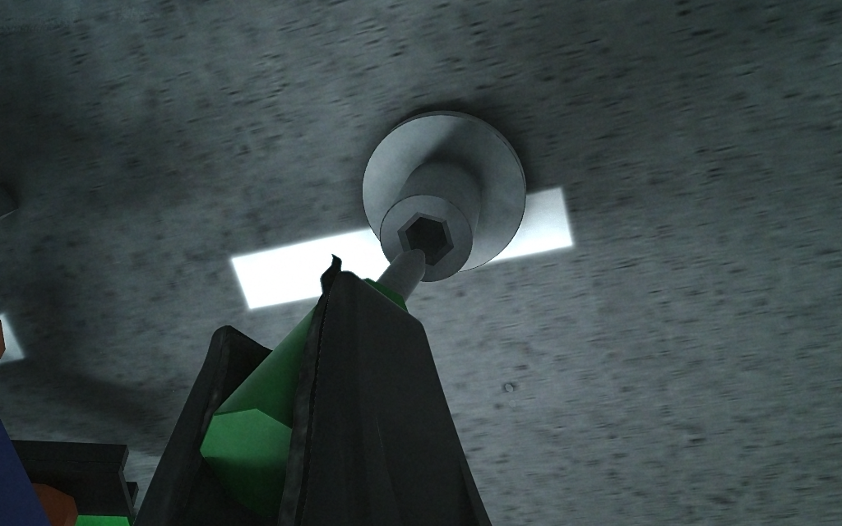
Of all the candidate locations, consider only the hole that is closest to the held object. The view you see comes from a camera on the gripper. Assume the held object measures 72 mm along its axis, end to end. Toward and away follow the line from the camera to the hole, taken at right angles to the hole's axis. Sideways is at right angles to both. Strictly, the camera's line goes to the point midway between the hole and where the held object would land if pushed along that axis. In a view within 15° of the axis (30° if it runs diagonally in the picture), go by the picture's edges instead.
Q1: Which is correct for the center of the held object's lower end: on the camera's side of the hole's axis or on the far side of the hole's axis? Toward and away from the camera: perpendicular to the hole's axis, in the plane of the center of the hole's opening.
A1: camera's side
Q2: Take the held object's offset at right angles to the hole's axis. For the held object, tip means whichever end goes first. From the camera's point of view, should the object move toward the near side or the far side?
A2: Toward the far side.
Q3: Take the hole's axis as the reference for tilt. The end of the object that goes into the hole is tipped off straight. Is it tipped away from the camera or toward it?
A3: toward
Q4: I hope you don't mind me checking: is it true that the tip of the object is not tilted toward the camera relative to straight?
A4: No
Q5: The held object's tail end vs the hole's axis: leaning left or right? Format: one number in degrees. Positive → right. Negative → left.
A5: -6.8
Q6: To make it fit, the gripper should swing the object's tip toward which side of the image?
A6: Left
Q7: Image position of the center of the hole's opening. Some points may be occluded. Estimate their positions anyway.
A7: (425, 239)
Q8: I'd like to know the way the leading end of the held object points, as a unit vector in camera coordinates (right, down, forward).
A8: [0.27, -0.37, 0.89]
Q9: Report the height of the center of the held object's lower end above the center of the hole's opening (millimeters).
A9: 12.4
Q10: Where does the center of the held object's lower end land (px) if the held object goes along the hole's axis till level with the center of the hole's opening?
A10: (426, 235)
